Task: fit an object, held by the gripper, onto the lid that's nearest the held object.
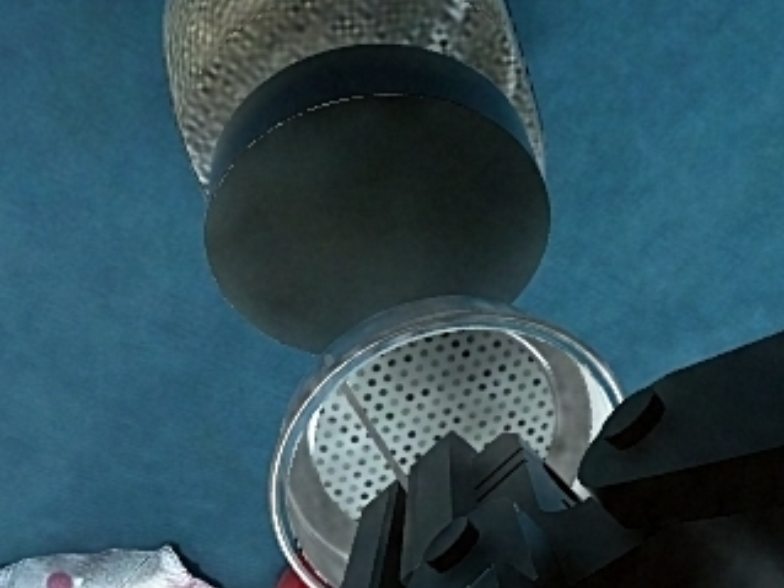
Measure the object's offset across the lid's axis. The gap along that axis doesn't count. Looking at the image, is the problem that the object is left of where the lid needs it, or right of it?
It's right of it.
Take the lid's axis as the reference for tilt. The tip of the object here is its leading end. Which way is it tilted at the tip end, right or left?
left
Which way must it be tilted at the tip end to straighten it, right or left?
right
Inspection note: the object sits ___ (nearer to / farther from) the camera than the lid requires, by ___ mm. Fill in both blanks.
Nearer to, 2 mm
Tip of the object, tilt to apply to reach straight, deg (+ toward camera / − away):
21°
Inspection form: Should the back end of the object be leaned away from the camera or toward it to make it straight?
The back end should be leaned 21° away from the camera.
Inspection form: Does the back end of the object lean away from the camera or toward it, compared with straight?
The back end leans 21° toward the camera.
